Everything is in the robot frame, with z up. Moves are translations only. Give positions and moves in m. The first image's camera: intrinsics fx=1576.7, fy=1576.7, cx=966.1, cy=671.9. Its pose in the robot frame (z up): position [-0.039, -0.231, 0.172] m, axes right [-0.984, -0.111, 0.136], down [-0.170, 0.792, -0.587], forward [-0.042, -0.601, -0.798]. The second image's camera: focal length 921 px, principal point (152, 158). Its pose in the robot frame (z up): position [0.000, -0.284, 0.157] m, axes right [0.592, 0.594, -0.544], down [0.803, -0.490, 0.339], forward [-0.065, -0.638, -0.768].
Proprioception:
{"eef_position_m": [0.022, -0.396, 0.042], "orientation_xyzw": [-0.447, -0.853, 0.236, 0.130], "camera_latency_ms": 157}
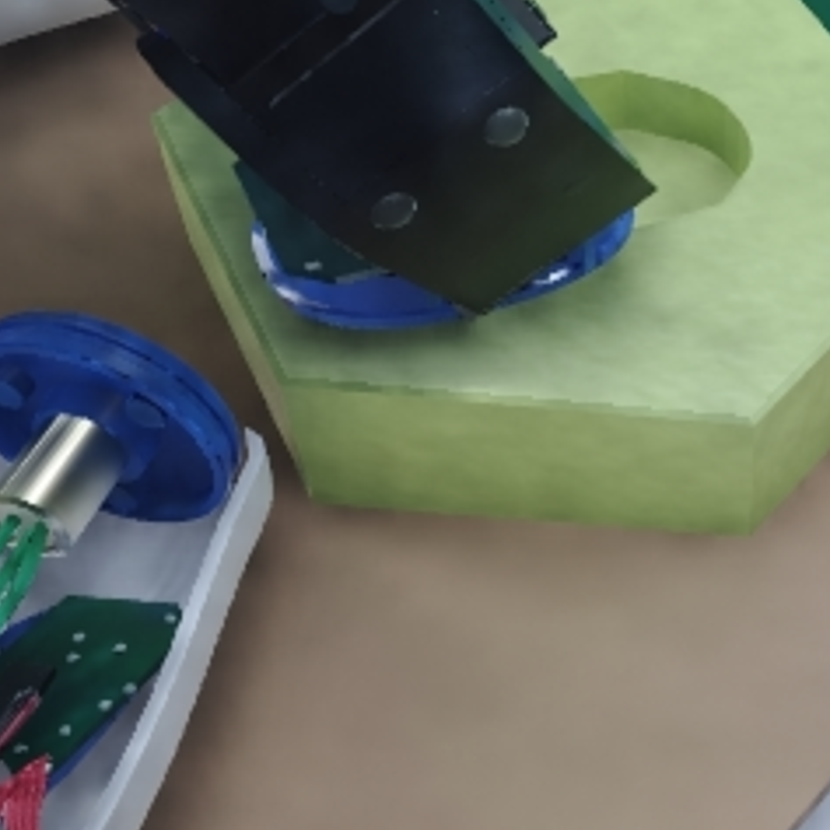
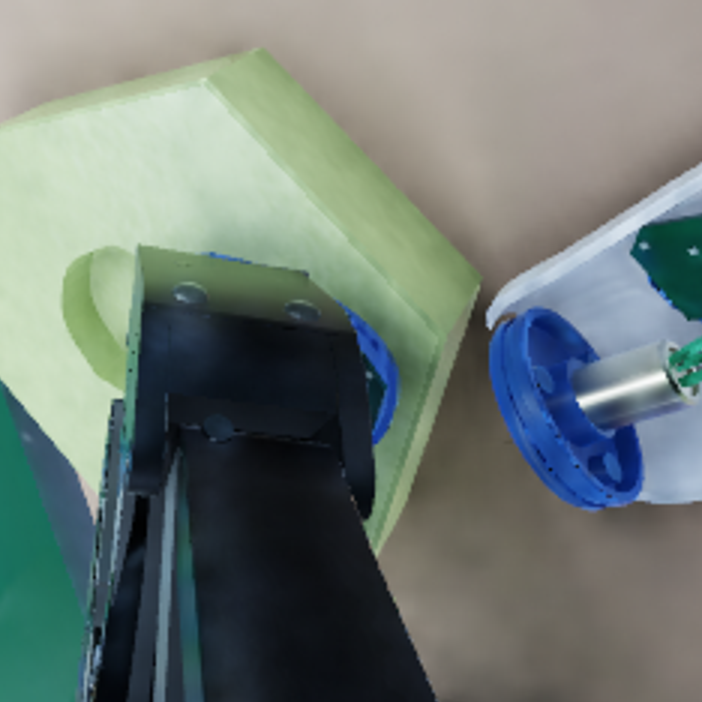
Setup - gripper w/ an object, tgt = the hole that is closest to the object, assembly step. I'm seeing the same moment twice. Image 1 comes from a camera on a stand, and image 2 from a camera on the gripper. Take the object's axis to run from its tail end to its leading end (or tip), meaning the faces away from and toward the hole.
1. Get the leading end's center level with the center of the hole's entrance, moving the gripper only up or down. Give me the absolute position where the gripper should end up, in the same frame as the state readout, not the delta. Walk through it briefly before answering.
Now at [0.022, -0.396, 0.042]
Move by [0.000, 0.000, -0.001]
x: 0.022 + 0.000 = 0.022
y: -0.396 + 0.000 = -0.396
z: 0.042 - 0.001 = 0.041
=> [0.022, -0.396, 0.041]
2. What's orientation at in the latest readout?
[-0.447, -0.853, 0.236, 0.130]
